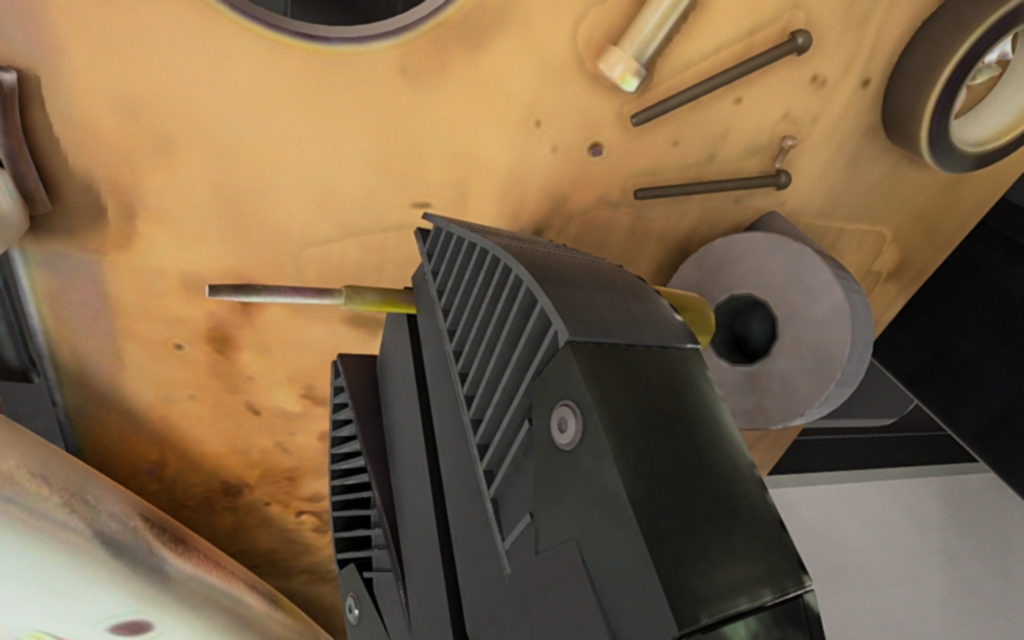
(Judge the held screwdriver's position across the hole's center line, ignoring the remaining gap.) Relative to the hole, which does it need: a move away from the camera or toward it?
toward
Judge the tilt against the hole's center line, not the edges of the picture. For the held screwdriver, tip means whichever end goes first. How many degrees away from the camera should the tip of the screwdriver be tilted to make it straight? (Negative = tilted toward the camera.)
7°
